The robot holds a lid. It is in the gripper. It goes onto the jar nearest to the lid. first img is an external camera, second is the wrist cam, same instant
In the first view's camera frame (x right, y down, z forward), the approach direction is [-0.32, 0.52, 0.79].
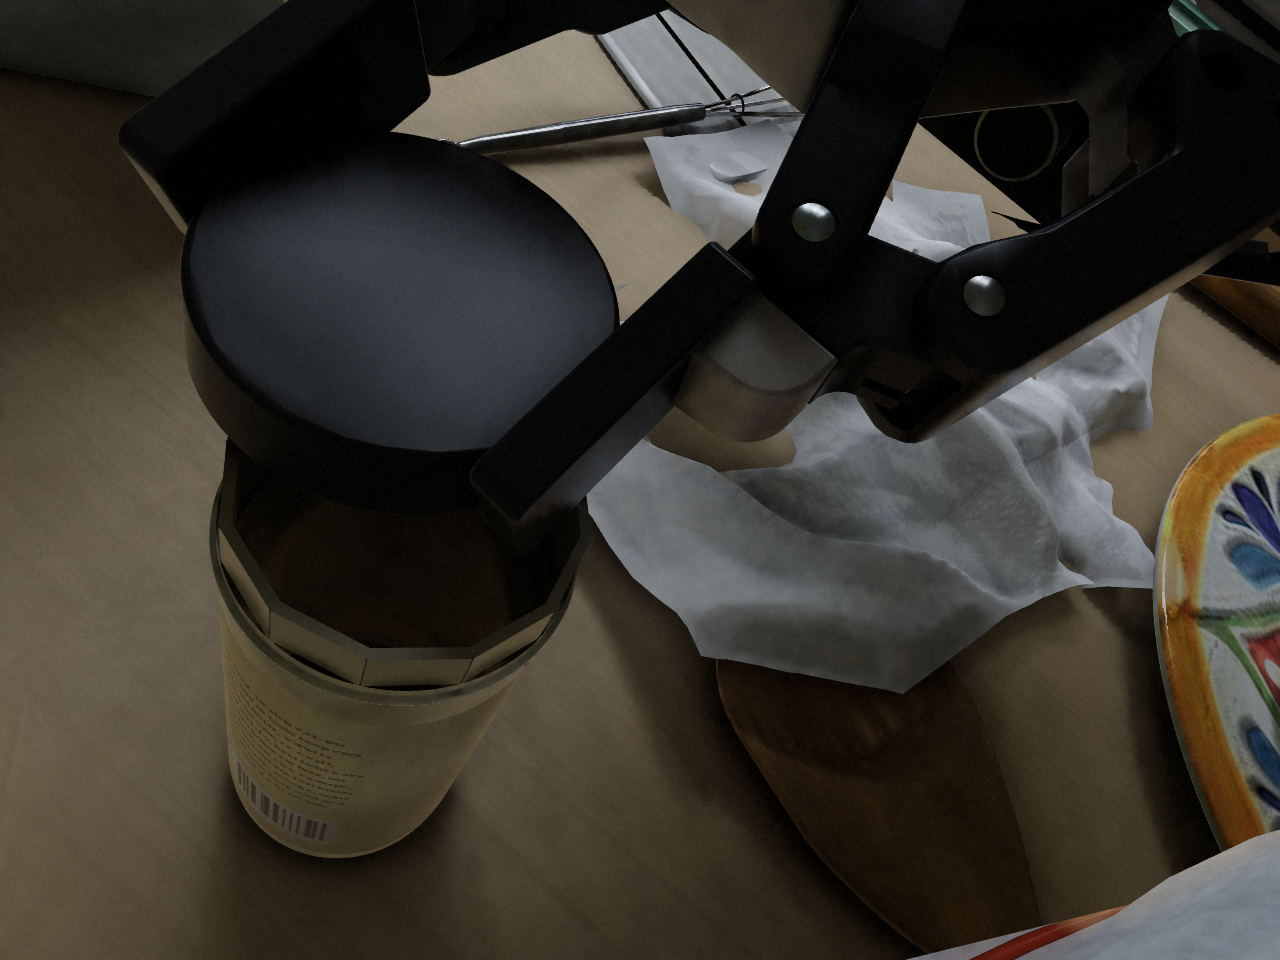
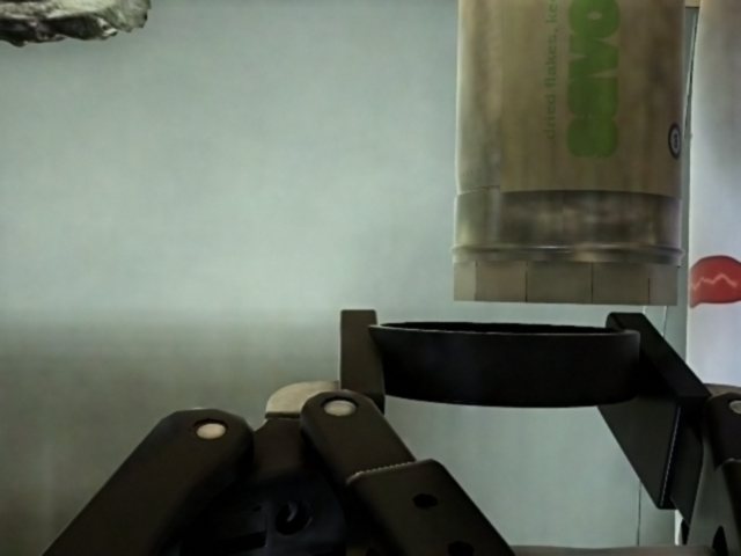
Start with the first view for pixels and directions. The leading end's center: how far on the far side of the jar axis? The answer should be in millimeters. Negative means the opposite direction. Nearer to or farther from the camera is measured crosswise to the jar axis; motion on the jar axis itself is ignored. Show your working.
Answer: The first view: leading end at [404, 340], jar at [416, 490]
The second view: leading end at [500, 327], jar at [562, 303]
Let g be the gap along the axis, d the offset away from the first view's camera, and s the offset to the right in the first view
s ≈ -5.4 mm
In the first view it looks 17.8 mm out along the axis: 0.52 g + 0.85 d + 0.04 s = 17.8
In the second view it looks 4.8 mm out along the axis: 1.0 g = 4.8
Solving: g = 4.8 mm, d = 18.3 mm
Answer: 18.3
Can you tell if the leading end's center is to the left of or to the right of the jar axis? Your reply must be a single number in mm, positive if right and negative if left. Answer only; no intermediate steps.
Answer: -5.4
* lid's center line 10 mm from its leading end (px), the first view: [415, 287]
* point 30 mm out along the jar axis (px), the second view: [560, 451]
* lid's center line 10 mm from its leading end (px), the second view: [499, 380]
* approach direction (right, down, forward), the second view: [0.02, -1.00, 0.02]
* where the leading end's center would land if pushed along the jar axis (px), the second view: [500, 302]
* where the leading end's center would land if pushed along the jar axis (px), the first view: [399, 364]
